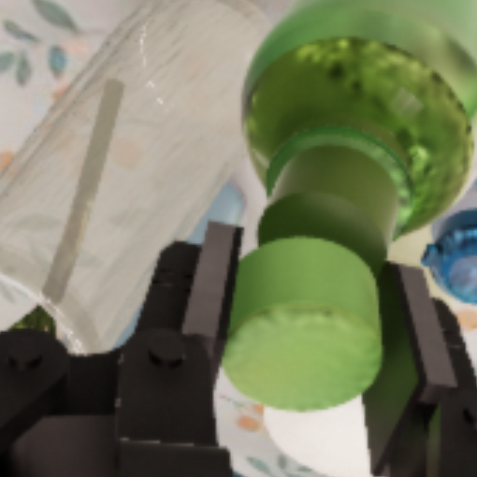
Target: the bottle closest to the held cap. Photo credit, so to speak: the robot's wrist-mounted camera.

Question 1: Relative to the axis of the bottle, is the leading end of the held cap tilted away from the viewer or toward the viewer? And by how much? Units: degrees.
4° away
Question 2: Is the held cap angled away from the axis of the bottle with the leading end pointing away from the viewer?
yes
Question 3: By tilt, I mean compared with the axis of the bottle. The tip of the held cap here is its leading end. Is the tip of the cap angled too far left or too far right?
Too far left
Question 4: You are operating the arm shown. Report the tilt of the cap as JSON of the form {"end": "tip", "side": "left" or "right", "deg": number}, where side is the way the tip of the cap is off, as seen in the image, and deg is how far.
{"end": "tip", "side": "left", "deg": 13}
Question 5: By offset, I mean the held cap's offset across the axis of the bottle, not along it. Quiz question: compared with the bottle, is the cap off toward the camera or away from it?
Away from it
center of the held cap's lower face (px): (301, 295)
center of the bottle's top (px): (320, 247)
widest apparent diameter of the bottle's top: 134 px
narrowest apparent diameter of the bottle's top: 100 px
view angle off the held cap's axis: 44°
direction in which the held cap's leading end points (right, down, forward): [0.04, -0.72, 0.69]
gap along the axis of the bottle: 8.1 mm
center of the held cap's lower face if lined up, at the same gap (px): (311, 274)
